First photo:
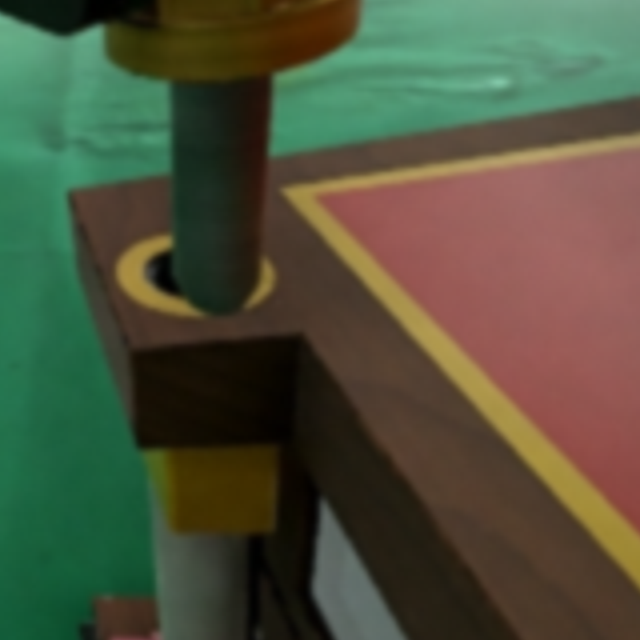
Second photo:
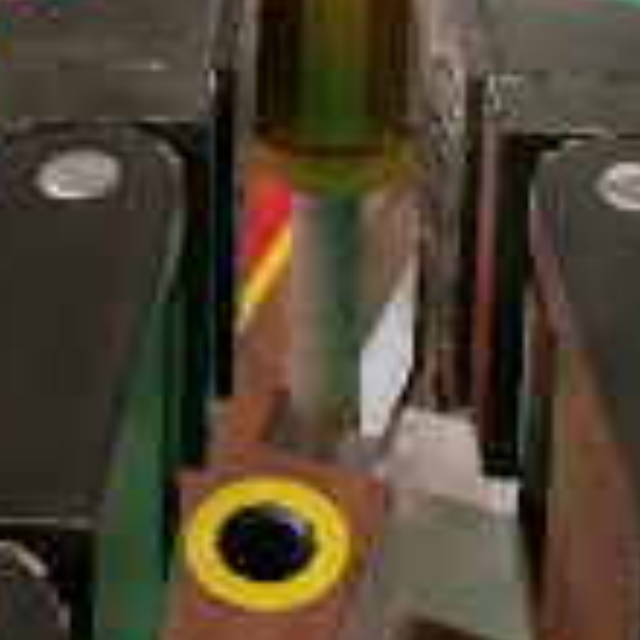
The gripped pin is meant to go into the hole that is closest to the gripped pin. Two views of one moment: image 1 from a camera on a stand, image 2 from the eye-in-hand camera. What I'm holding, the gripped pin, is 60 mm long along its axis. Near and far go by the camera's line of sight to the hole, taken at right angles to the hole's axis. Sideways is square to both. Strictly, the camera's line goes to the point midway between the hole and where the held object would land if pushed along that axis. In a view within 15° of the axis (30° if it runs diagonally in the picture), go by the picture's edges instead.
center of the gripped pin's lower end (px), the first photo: (215, 301)
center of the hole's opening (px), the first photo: (191, 271)
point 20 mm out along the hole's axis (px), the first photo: (186, 89)
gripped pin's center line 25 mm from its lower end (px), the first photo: (220, 23)
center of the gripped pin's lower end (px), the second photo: (322, 414)
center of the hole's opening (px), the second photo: (267, 540)
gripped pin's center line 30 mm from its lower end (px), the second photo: (331, 87)
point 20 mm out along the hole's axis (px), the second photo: (270, 320)
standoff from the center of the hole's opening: 5 mm
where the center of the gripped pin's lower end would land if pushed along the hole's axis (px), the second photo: (321, 460)
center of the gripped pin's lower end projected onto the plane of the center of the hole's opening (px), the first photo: (215, 341)
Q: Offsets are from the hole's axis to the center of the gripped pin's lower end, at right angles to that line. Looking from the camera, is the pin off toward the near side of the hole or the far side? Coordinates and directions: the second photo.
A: Far side
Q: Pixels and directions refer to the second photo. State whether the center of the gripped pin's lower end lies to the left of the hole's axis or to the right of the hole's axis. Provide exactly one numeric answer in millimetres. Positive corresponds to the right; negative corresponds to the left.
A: 4
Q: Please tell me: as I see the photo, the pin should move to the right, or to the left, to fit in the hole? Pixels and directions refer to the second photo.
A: To the left
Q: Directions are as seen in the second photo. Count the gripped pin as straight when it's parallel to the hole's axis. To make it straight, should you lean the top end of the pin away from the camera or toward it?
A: toward
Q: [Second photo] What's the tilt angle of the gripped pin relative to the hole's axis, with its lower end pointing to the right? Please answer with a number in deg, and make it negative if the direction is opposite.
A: -0.1
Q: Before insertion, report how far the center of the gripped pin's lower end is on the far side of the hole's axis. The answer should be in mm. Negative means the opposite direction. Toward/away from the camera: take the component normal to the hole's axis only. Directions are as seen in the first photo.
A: -10
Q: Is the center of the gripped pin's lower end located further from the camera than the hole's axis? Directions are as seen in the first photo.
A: no
